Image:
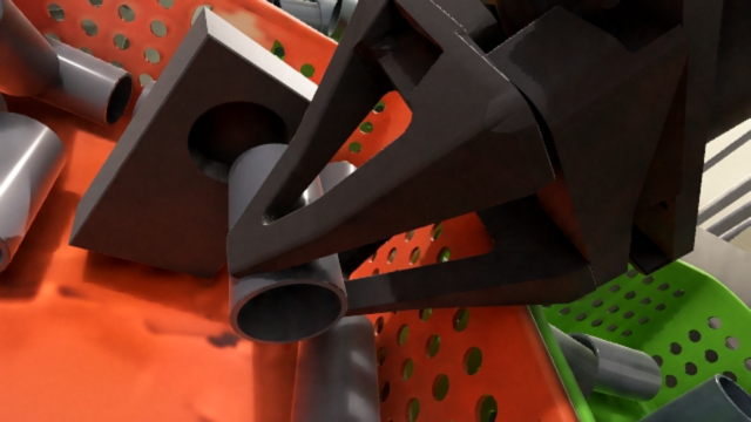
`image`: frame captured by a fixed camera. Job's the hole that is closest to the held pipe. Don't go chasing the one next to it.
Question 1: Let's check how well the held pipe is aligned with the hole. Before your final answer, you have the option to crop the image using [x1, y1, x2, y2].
[110, 0, 500, 390]
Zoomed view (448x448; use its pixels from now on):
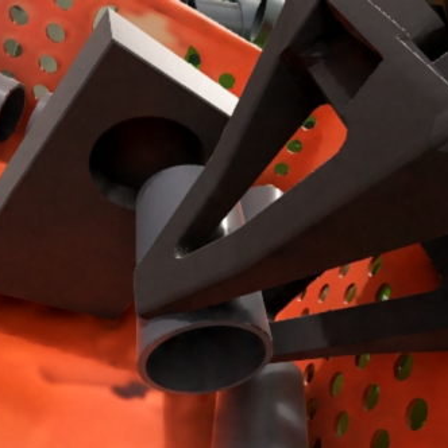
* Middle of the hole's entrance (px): [151, 167]
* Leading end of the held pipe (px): [189, 205]
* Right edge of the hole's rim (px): [207, 157]
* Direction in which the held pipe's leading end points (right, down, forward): [-0.24, -0.70, 0.68]
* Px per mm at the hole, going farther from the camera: 2.9
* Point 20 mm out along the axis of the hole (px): [159, 210]
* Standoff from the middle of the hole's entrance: 6 mm
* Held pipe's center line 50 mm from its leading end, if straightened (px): [223, 336]
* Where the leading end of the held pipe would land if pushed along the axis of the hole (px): [186, 194]
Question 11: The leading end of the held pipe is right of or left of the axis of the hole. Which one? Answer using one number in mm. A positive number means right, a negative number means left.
8
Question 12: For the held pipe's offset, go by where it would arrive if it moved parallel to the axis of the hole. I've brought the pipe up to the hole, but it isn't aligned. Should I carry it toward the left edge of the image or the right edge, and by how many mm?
The left edge, 8 mm
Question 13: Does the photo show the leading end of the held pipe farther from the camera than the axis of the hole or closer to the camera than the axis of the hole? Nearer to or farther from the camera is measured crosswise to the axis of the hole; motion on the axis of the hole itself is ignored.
Farther
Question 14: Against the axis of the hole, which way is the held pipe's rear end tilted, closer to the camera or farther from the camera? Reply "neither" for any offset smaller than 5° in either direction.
neither
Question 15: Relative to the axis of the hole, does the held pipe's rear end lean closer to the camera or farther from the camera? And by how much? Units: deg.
Farther, 1°
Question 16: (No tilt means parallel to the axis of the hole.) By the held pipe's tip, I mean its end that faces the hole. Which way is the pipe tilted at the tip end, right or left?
Right
